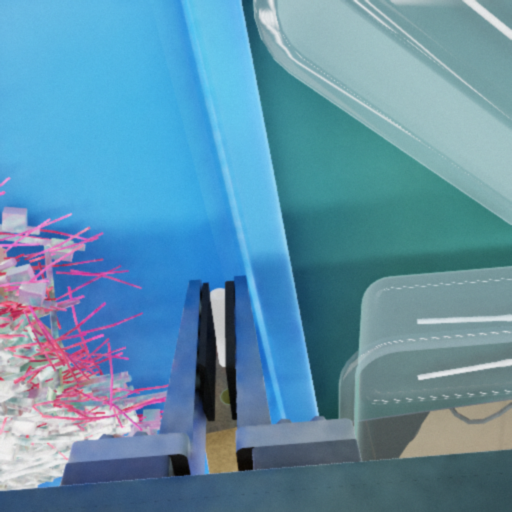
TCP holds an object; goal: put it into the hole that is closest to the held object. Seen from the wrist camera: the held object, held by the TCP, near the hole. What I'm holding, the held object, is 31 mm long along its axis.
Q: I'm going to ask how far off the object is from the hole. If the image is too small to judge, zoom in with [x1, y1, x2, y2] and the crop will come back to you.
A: [150, 240, 340, 430]
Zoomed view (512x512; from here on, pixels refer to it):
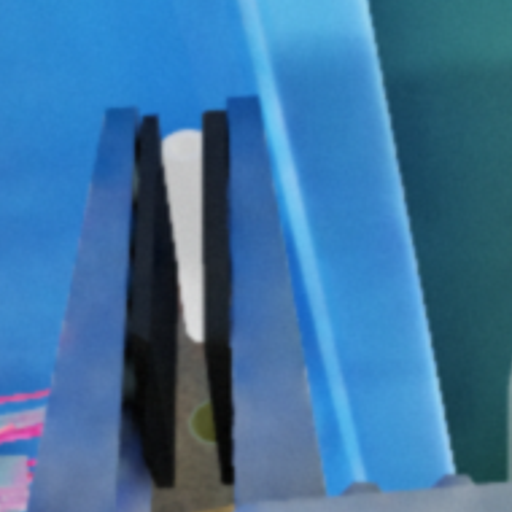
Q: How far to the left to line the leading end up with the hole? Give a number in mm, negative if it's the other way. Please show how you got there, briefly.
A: Leading end at (209, 326), hole at (219, 421)
Gap along the axis ≈ 21.5 mm
Pushed straight in, it lands at (221, 437)
Its miss has a component of 0.7 px to the right
Scale that way ≈ 7.0 px/mm
Offset = 0.7 / 7.0 = 0.1 mm
=> 0.1
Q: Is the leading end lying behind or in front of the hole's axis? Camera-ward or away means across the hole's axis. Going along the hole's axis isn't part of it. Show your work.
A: Leading end at (209, 326), hole at (219, 421)
Gap along the axis ≈ 21.5 mm
Pushed straight in, it lands at (221, 437)
Its miss has a component of 16.2 px toward the viewer
Scale that way ≈ 5.23 px/mm
Offset = 16.2 / 5.23 = 3.1 mm
=> in front
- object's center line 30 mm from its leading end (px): (186, 151)
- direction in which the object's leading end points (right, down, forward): [0.07, 0.82, 0.56]
